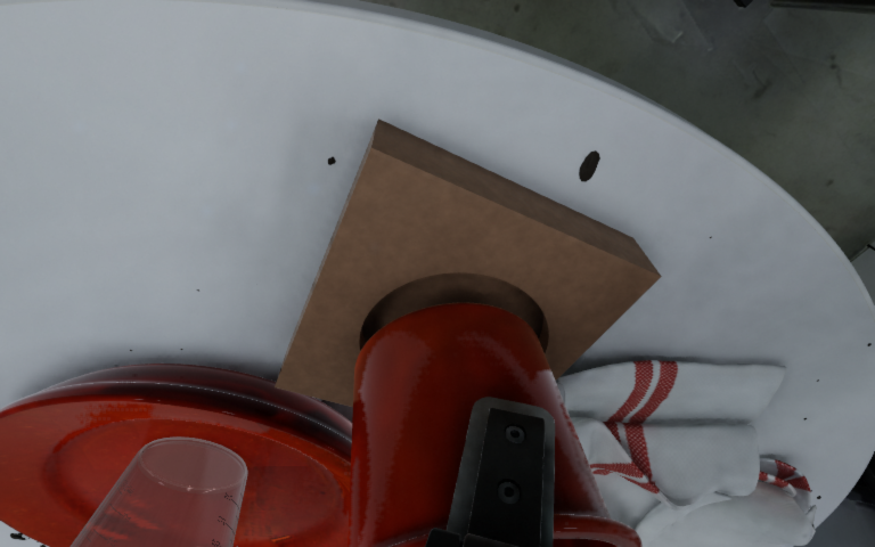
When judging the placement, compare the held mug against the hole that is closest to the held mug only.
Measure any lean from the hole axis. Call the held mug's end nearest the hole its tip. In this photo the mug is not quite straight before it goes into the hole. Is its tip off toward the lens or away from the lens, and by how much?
Toward the lens, 5°
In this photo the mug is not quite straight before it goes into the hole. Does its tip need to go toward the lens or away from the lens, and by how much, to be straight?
Away from the lens, 5°
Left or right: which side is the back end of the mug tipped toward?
Right
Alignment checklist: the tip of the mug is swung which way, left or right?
left
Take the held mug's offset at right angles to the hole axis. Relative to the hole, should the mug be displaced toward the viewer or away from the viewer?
Toward the viewer
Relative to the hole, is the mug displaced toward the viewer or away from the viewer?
Away from the viewer
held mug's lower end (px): (447, 362)
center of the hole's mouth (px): (454, 347)
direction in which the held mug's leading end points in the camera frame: [-0.13, -0.66, 0.74]
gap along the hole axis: 0.0072 m
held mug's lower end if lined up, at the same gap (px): (455, 359)
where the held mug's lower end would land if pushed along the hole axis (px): (447, 350)
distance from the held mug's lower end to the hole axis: 0.0036 m
